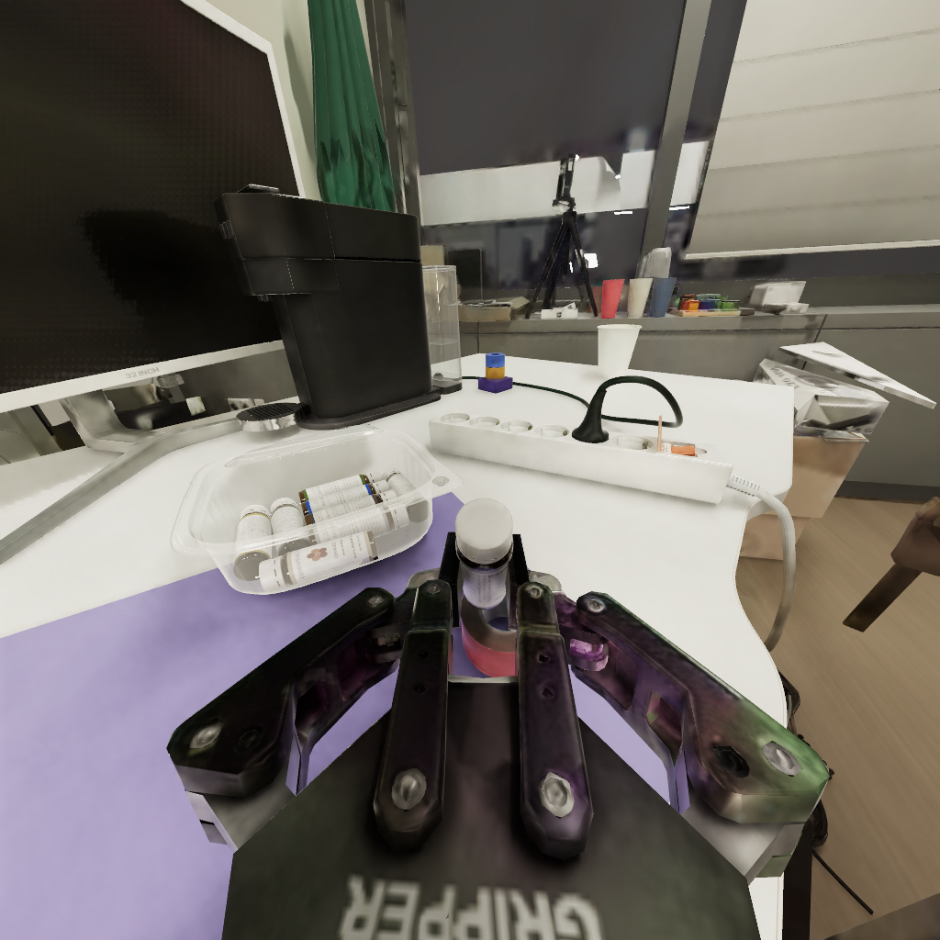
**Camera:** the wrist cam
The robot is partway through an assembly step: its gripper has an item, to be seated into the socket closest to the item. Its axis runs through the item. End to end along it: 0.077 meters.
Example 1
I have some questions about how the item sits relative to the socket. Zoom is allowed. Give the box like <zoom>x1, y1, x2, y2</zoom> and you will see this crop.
<zoom>340, 340, 620, 620</zoom>
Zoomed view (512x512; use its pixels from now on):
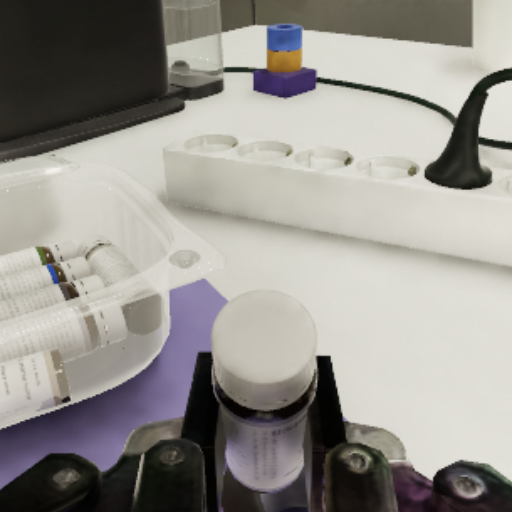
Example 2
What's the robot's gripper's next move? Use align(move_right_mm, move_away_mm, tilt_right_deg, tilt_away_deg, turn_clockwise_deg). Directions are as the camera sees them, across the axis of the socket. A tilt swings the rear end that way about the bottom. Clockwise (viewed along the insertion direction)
align(11.8, -0.4, -1, 25, 0)
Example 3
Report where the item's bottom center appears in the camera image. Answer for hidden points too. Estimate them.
[265, 454]
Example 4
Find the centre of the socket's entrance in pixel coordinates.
[304, 492]
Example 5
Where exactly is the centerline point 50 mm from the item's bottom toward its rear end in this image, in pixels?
[264, 387]
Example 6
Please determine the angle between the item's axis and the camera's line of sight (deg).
17°
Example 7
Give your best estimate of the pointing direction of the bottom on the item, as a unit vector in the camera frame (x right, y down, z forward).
[0.04, 0.60, 0.80]
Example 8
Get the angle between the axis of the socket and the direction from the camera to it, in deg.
39°
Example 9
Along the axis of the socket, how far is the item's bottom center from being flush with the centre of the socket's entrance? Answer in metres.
0.016 m
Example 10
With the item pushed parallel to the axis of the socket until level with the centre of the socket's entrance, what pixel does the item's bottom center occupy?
[266, 489]
